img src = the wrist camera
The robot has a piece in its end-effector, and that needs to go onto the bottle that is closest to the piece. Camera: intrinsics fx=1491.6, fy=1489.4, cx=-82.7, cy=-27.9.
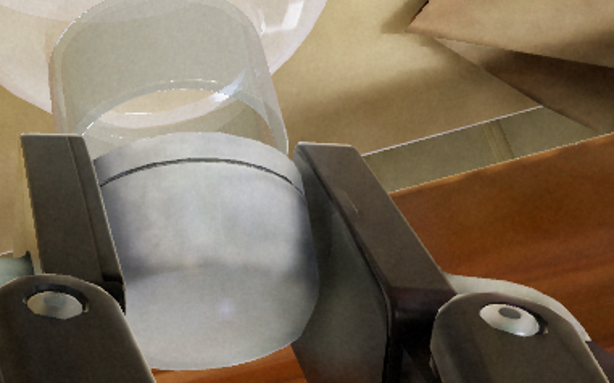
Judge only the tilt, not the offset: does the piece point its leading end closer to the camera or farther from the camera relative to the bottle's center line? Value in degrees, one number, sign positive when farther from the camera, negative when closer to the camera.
-9
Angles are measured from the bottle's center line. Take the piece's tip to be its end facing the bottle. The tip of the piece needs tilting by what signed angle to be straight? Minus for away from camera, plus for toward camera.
-9°
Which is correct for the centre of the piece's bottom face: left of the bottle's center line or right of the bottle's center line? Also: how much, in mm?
0.2 mm right
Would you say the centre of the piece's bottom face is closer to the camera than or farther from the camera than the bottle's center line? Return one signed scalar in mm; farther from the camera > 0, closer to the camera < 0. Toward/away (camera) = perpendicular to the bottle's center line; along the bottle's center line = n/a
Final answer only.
1.0
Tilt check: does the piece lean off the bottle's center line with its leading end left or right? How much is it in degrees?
3° right
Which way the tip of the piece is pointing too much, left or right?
It points too much to the right.
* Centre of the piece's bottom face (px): (181, 196)
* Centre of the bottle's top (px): (173, 162)
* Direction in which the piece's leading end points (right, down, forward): [0.00, -0.76, 0.65]
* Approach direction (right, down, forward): [-0.01, -0.64, 0.77]
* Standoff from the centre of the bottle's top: 4.3 mm
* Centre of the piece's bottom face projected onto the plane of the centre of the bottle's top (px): (176, 168)
